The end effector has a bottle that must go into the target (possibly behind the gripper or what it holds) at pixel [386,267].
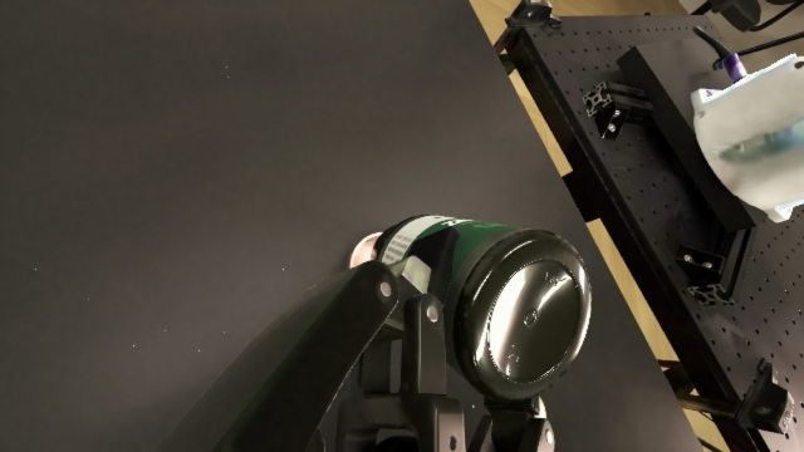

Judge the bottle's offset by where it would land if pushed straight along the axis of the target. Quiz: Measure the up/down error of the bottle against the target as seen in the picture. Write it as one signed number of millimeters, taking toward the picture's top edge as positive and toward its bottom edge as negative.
+4.2 mm
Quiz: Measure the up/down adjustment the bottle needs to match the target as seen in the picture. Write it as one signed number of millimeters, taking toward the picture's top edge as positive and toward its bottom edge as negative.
-4.2 mm
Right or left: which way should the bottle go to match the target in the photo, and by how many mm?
Left, 7.1 mm
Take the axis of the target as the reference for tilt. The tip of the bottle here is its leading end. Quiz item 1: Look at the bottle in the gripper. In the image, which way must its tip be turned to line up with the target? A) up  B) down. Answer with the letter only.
B
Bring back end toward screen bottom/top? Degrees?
Toward screen top, 24°
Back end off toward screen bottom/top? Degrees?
Toward screen bottom, 24°
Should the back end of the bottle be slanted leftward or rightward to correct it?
It should be slanted leftward.
